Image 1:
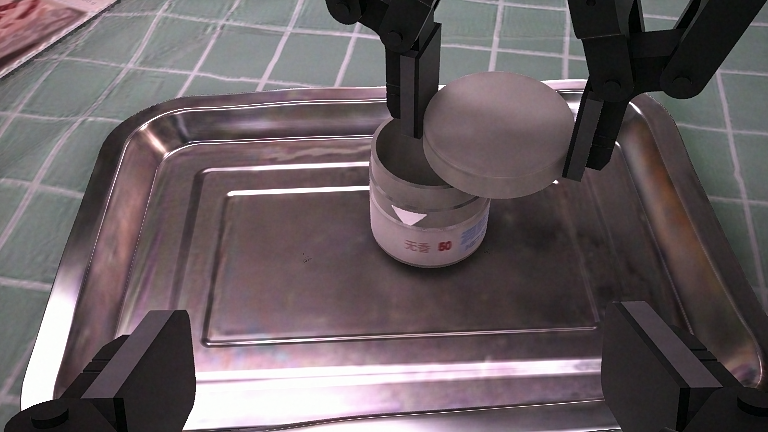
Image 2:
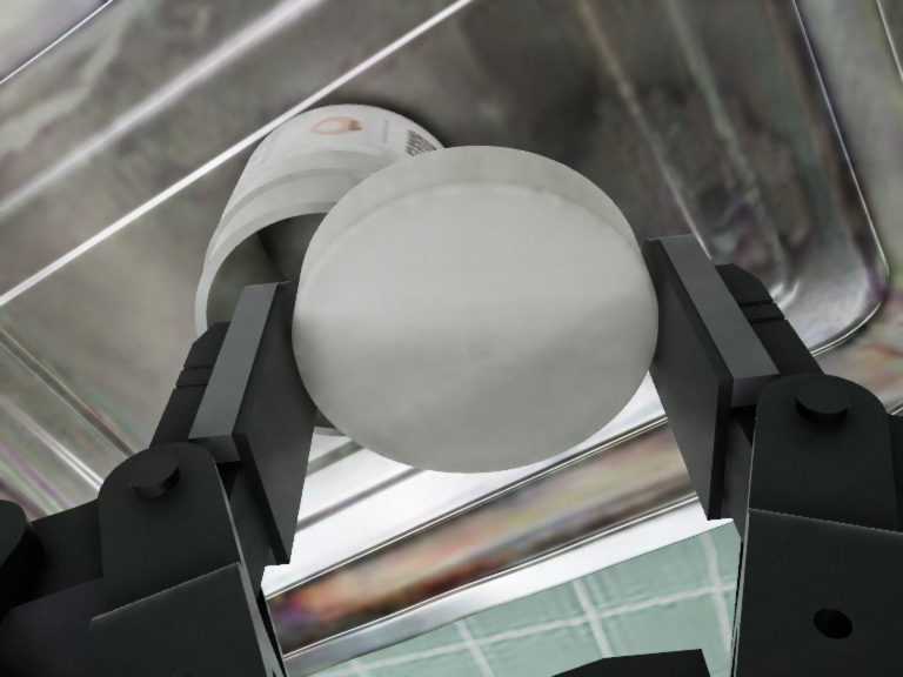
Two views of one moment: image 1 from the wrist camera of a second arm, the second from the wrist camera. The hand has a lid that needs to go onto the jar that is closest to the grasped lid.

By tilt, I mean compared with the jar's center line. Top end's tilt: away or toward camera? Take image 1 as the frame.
toward
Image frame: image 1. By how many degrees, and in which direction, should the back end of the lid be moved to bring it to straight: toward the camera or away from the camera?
4.3°, away from the camera
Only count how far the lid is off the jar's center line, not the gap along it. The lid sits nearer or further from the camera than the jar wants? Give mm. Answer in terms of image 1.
Nearer, 0.9 mm.
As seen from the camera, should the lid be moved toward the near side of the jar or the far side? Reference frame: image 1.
far
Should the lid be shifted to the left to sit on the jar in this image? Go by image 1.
Yes
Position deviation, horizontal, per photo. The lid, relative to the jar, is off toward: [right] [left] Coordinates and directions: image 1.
Right
